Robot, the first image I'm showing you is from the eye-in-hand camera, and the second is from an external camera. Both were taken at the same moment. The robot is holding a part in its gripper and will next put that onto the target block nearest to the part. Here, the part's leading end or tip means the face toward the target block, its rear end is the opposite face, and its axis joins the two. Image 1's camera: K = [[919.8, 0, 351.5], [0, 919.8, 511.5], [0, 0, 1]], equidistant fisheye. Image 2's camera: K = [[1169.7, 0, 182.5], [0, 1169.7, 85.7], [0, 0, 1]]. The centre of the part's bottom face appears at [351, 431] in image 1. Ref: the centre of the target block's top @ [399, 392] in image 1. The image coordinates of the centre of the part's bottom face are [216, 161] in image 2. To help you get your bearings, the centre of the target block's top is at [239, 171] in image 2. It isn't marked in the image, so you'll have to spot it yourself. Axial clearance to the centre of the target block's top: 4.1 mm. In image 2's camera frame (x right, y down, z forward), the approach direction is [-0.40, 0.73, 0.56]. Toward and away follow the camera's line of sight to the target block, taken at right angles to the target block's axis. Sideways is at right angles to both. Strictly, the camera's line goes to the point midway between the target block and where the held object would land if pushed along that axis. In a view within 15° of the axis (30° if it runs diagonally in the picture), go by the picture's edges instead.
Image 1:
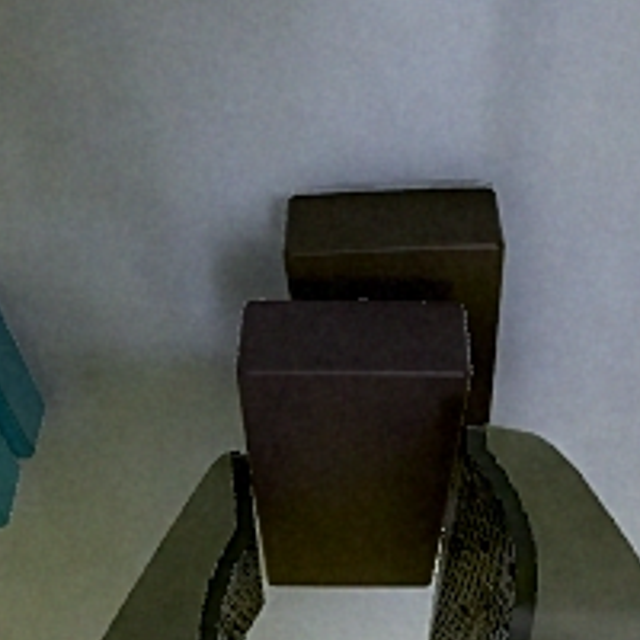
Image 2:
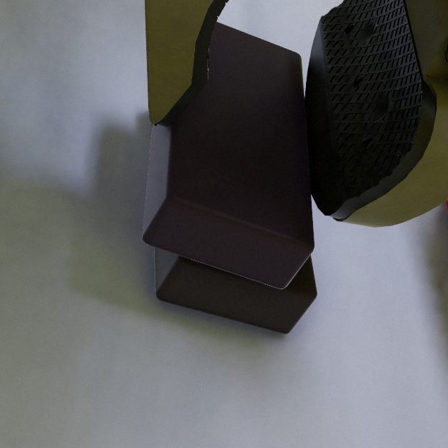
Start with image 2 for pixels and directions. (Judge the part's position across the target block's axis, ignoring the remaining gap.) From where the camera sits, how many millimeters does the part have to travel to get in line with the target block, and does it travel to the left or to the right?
5 mm, to the right

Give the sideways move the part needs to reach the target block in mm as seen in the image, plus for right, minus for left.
+5 mm

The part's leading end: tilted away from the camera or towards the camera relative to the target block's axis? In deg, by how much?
away, 1°

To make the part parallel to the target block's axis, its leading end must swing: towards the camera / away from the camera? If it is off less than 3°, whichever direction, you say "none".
none

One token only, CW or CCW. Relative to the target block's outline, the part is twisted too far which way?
CW

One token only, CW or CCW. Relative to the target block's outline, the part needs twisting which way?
CCW

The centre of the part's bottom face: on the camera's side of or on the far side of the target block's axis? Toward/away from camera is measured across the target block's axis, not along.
camera's side

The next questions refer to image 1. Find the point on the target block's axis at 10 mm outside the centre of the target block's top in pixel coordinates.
[401, 444]

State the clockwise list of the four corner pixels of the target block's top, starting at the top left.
[278, 250], [509, 241], [485, 495], [319, 501]

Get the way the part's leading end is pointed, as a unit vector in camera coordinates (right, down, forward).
[0.00, -0.86, 0.51]

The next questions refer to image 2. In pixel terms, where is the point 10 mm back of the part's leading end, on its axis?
[237, 126]

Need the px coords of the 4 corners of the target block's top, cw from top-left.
[169, 62], [288, 101], [321, 299], [179, 259]

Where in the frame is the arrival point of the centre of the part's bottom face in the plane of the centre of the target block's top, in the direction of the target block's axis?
[207, 174]

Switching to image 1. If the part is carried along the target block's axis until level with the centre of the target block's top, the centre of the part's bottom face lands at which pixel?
[351, 410]

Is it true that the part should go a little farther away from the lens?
No

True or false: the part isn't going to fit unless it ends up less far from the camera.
True
